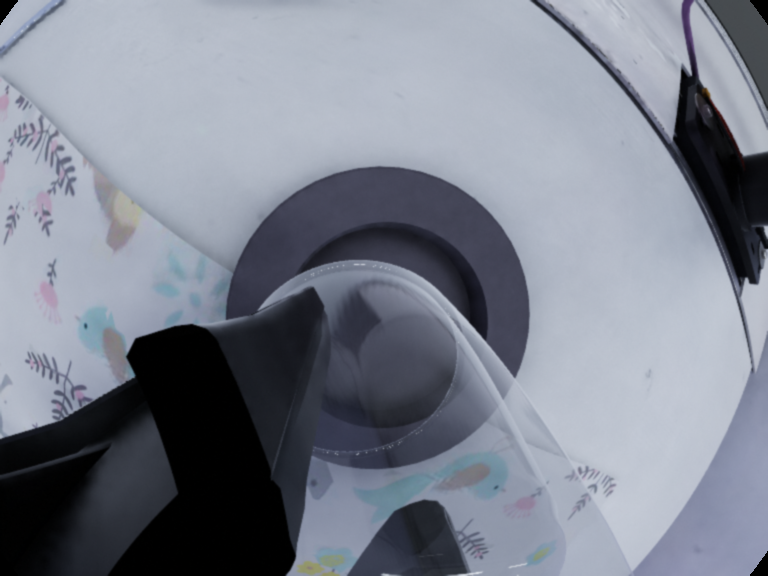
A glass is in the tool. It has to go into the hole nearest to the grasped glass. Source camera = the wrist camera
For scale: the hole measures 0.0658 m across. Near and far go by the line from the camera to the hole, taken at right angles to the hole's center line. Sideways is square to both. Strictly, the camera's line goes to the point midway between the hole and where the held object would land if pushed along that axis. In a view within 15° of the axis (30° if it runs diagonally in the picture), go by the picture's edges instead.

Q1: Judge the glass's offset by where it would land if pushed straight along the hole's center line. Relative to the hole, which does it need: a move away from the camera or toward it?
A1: toward
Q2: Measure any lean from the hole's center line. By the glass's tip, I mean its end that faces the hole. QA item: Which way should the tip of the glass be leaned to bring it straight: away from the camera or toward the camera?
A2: The tip should be leaned 11° away from the camera.
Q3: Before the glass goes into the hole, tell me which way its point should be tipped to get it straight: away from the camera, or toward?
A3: Away
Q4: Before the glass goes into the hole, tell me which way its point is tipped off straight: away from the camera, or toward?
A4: Toward
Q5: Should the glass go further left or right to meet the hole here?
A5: right
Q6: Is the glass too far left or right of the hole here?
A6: left
